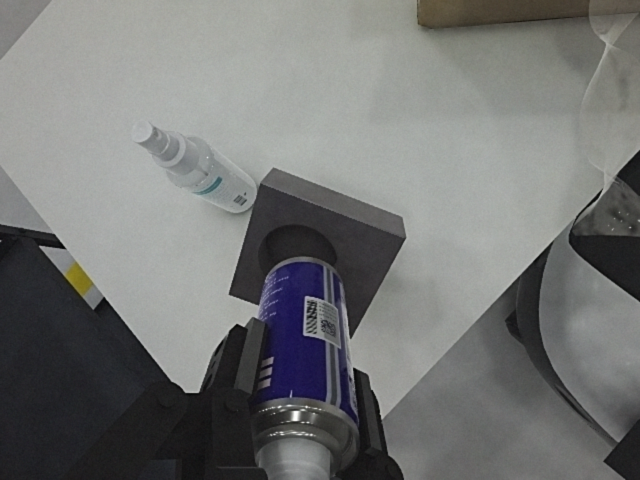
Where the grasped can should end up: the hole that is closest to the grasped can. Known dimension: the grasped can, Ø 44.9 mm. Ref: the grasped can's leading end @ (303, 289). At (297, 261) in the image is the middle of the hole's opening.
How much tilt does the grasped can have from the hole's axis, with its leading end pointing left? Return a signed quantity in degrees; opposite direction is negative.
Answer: +8
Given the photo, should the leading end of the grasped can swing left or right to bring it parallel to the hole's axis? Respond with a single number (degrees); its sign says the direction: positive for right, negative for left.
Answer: +8
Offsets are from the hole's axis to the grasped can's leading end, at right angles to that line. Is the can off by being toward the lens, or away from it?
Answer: Away from the lens, 2 mm.
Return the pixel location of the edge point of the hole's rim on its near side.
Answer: (307, 226)
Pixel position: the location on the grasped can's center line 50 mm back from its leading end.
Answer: (300, 358)
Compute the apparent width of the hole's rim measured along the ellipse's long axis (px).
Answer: 80 px
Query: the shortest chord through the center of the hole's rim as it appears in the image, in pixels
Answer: 68 px
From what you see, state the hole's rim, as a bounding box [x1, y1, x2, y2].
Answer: [258, 224, 337, 293]
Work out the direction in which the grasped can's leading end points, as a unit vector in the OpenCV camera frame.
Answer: [-0.01, -0.48, 0.88]
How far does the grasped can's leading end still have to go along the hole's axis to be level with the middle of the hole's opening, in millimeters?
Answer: 23 mm
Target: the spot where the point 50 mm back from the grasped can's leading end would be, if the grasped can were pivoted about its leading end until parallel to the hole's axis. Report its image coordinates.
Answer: (285, 355)
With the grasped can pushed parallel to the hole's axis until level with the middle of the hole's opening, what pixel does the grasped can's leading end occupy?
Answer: (309, 268)
